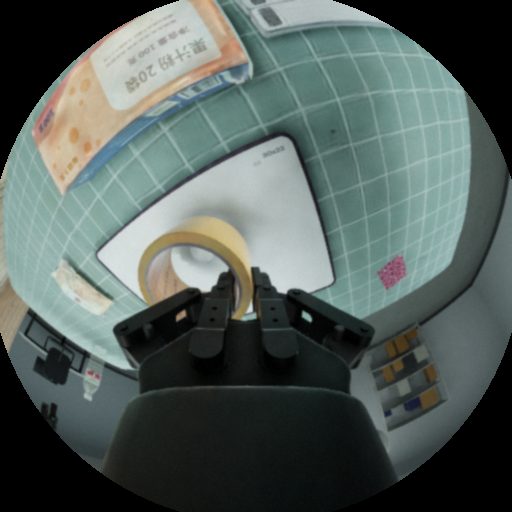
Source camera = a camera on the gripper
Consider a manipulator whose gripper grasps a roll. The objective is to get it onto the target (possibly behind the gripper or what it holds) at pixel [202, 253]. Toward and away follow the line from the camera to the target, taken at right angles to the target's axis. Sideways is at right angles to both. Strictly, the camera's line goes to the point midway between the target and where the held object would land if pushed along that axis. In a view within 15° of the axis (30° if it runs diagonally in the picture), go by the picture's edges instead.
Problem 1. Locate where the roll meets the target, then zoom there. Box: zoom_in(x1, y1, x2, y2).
zoom_in(120, 190, 260, 330)
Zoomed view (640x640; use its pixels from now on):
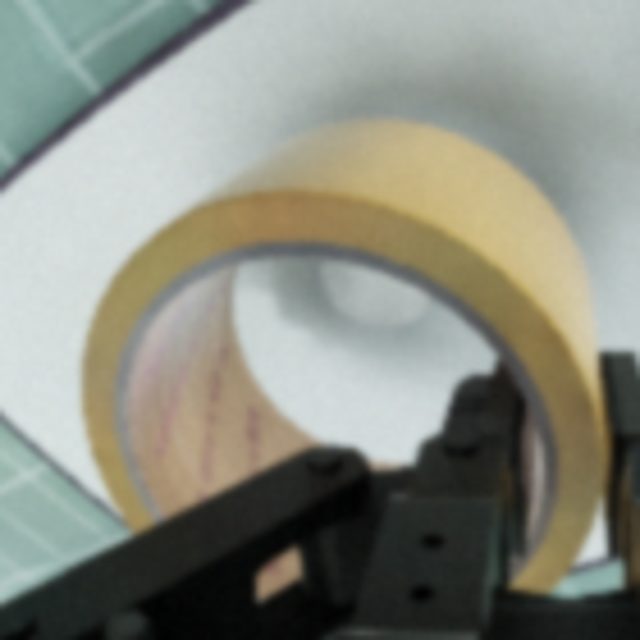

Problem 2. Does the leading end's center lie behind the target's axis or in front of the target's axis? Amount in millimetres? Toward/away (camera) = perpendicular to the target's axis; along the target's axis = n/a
in front, 2.0 mm

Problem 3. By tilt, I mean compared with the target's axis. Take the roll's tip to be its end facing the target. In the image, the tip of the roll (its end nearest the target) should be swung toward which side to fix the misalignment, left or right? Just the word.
left

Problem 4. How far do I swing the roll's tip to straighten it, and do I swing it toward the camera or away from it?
14.9°, toward the camera

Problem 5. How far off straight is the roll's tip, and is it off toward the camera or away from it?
14.9°, away from the camera
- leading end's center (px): [386, 326]
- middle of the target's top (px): [376, 288]
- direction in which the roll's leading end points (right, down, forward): [-0.06, -0.39, 0.92]
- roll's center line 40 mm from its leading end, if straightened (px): [358, 462]
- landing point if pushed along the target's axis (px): [395, 287]
